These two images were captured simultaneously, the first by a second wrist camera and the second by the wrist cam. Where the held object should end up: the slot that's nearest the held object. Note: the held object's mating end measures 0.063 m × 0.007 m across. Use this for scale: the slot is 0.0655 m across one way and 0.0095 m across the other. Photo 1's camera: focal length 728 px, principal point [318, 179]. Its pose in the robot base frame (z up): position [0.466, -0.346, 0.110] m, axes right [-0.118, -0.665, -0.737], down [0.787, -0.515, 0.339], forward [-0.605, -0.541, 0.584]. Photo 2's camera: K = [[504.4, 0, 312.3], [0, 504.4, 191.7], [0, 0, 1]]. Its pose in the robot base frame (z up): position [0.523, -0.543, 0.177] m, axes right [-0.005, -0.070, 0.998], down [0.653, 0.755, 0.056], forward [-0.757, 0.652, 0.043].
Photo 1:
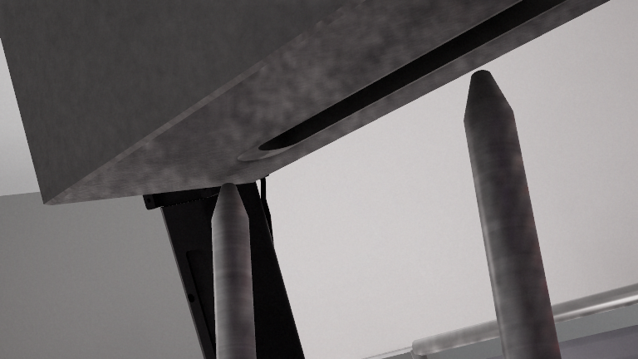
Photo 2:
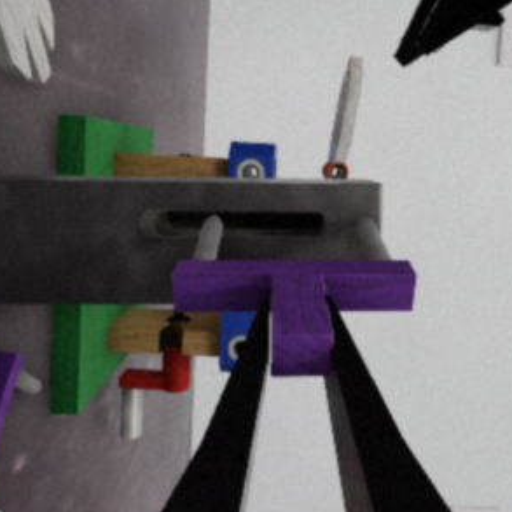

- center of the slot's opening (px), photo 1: [412, 71]
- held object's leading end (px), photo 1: [336, 136]
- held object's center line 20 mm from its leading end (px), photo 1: [348, 251]
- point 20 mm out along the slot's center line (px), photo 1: [457, 197]
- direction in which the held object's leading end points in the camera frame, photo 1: [-0.08, -0.94, 0.34]
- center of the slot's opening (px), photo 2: [240, 224]
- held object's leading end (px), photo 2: [290, 219]
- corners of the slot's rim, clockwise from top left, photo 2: [153, 210], [325, 212], [325, 236], [154, 235]
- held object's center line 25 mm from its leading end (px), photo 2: [292, 248]
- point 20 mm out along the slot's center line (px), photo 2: [234, 231]
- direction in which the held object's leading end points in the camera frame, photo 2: [-0.08, -0.35, 0.94]
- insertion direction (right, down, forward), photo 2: [-0.04, -0.07, 1.00]
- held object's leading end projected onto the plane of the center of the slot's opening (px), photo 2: [290, 218]
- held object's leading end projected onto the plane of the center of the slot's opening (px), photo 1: [331, 120]

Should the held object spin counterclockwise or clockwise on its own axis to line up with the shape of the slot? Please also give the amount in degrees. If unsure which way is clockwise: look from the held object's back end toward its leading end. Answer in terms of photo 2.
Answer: 0.8 degrees counterclockwise

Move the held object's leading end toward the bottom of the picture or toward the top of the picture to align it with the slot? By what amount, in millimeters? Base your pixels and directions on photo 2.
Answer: 2.1 mm down

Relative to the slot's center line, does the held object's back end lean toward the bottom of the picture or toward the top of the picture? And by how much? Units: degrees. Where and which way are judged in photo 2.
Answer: 16.3 degrees down

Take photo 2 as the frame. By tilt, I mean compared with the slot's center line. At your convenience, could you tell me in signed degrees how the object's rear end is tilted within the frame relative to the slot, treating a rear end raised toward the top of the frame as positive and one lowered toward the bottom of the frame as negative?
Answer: -16.3°

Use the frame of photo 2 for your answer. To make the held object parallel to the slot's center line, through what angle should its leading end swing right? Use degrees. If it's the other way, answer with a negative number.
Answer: 2.3
